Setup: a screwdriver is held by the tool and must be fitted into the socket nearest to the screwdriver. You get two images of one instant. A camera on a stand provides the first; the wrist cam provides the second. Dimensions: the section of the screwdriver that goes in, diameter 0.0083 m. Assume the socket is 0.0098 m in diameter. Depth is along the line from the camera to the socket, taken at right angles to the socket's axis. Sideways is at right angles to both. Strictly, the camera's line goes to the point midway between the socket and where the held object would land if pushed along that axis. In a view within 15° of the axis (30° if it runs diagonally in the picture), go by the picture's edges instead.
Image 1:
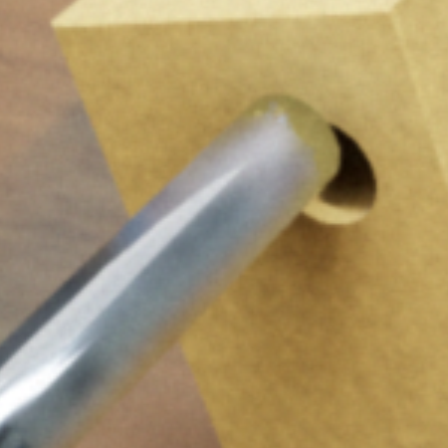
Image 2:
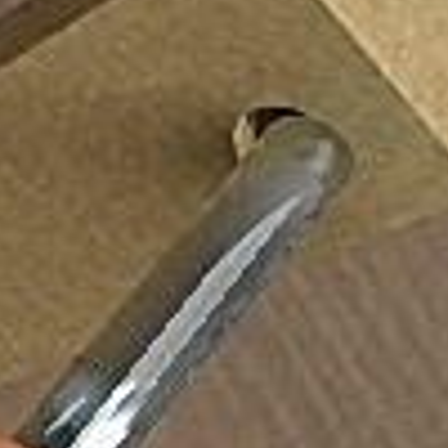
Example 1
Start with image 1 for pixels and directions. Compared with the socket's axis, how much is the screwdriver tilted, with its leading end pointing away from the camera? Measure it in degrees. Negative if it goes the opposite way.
-1
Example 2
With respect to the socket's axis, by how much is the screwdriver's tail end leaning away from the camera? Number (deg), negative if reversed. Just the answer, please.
1
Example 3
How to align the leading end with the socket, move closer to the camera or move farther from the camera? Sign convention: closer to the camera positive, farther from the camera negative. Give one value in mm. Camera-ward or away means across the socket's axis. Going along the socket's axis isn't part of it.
-2
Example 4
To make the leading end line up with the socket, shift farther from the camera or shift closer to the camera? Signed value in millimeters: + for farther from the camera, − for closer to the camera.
2
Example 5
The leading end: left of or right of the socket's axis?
left
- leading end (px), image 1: (293, 139)
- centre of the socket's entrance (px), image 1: (320, 170)
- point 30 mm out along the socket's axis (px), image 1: (103, 394)
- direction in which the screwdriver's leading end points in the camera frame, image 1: [0.37, -0.52, 0.77]
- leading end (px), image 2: (309, 153)
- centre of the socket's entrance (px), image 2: (286, 151)
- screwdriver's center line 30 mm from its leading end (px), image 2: (120, 385)
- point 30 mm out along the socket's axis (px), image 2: (105, 379)
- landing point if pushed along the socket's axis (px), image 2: (321, 137)
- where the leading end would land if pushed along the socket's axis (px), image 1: (307, 126)
